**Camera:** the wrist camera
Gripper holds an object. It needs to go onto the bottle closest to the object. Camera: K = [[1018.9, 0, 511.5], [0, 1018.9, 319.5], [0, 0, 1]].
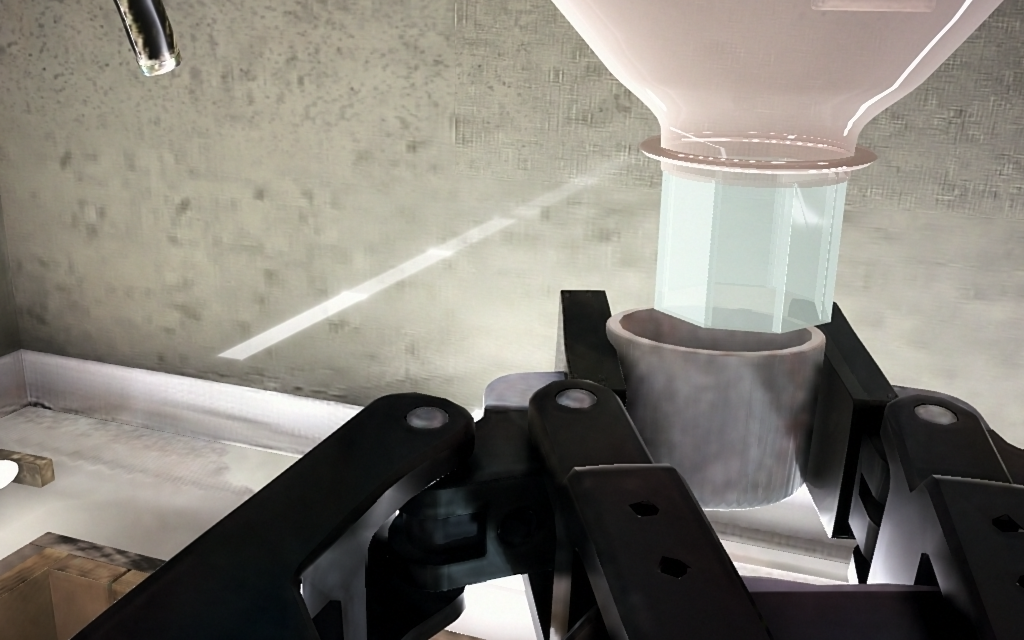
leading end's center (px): (714,325)
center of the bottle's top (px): (739,305)
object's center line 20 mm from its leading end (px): (703,451)
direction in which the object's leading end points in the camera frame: [0.04, -0.97, -0.24]
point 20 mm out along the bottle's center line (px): (728,428)
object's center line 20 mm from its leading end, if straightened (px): (704,448)
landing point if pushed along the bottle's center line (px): (716,307)
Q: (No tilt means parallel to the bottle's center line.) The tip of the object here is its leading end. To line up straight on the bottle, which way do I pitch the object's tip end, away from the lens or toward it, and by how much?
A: Toward the lens, 4°
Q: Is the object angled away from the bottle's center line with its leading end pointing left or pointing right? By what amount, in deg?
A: 0 degrees
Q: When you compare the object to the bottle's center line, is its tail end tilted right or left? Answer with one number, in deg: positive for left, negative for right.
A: 0
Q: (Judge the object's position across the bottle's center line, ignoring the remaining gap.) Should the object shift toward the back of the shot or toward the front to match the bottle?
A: Toward the back
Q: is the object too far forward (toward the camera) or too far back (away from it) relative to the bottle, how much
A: too far forward, 2.4 mm
